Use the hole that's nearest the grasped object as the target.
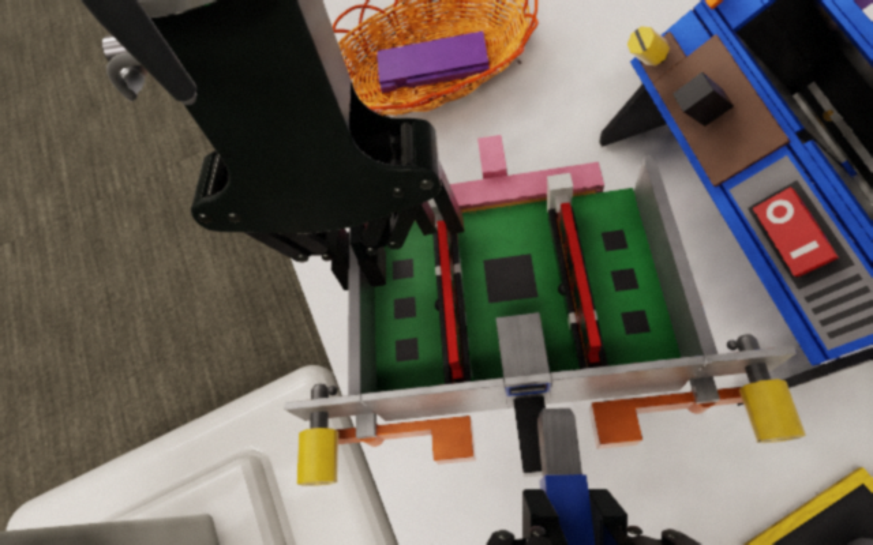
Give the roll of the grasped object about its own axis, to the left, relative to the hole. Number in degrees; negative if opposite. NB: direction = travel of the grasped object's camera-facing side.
-9
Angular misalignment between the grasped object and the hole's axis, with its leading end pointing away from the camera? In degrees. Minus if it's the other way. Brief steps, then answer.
If it were straight, the grasped object would be seen about 78° from end-on
It's seen about 76° from end-on
Its tail end leans 78 - 76 = 2° nearer to the camera, so its leading end points further from the camera
=> 2
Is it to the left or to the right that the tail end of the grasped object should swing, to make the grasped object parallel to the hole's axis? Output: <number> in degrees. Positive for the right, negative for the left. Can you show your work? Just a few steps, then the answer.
Leading end at (554, 410)
30 mm back along its center line: (564, 499)
If it were straight, that would be at (569, 499)
The difference has a component of 4.7 px to the left
At about 3.01 px/mm, that's 4.7 / 3.01 = 1.6 mm
Its tail end leans asin(1.6 / 30) = 3° that way, so its leading end points to the right
=> 3
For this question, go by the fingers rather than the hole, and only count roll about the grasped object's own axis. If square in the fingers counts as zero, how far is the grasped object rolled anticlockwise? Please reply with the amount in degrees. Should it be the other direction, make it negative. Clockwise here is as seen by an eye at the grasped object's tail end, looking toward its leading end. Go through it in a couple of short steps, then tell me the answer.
Across its leading end, its midline runs from (539, 410) to (569, 410)
Square in the fingers, that would run from (539, 410) to (569, 410)
So it's rolled about 0°
=> 0
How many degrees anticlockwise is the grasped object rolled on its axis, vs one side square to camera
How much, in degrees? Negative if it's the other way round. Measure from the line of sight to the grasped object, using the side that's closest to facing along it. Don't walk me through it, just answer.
-12
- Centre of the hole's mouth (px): (528, 389)
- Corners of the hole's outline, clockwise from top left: (510, 388), (546, 384), (545, 391), (511, 394)
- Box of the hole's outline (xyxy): [510, 384, 546, 394]
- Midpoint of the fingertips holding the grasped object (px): (564, 514)
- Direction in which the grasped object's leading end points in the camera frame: [-0.01, -0.88, 0.48]
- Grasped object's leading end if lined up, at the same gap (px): (531, 414)
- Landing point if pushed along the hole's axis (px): (550, 385)
